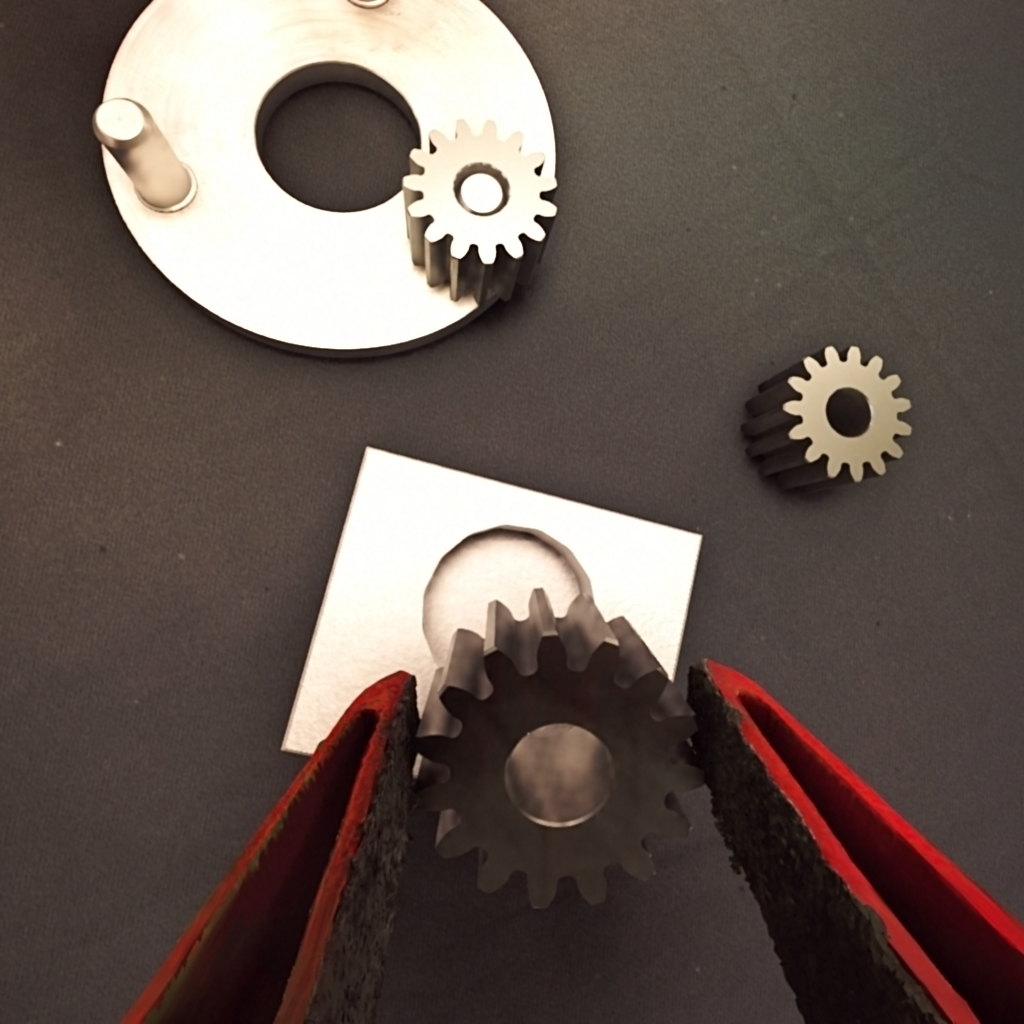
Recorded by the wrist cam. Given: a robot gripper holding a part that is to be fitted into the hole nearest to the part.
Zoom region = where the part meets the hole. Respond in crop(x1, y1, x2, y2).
crop(310, 390, 870, 950)
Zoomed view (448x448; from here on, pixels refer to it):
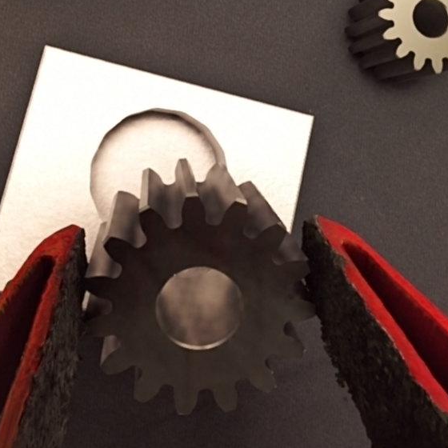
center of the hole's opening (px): (160, 177)
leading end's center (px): (188, 246)
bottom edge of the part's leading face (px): (187, 331)
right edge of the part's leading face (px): (279, 247)
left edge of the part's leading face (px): (97, 244)
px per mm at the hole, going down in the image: 3.2
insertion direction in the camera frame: [-0.13, 0.10, 0.99]
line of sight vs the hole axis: 8 deg
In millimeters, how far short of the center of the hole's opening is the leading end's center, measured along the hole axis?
Can't tell exactly when looking along the axis: about 33 to 49 mm. A look from the side would help.
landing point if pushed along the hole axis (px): (165, 219)
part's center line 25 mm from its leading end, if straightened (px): (215, 276)
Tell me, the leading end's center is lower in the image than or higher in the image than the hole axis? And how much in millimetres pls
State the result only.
lower, 13.0 mm
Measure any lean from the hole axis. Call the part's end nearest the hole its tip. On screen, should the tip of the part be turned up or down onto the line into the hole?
down
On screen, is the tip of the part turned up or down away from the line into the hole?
up
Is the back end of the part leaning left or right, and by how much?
Left, 6°
